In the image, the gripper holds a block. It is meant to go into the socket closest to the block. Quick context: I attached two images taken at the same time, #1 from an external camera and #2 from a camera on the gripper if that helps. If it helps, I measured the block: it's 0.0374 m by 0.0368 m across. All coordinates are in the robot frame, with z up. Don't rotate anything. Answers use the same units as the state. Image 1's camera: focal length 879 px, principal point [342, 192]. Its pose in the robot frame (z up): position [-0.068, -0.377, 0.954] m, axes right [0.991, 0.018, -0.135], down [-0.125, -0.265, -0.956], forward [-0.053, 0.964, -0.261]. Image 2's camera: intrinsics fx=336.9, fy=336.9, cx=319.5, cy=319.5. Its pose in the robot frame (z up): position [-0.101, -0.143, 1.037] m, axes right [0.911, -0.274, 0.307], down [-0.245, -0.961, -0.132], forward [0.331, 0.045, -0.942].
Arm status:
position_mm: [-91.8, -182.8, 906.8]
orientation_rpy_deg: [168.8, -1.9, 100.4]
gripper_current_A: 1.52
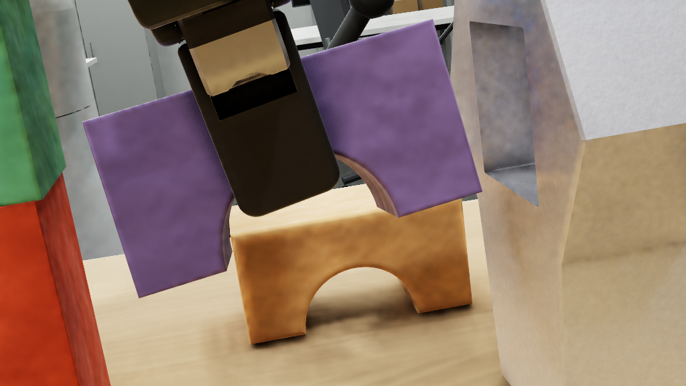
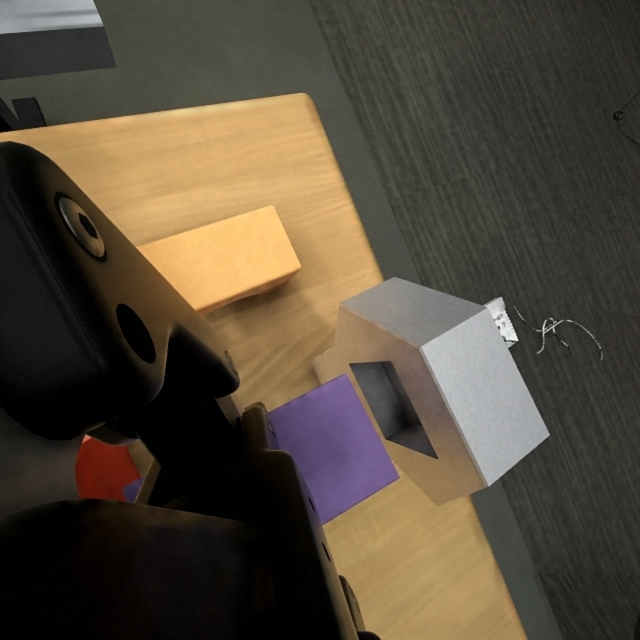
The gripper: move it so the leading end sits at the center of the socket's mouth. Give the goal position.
[-77.9, -181.2, 905.0]
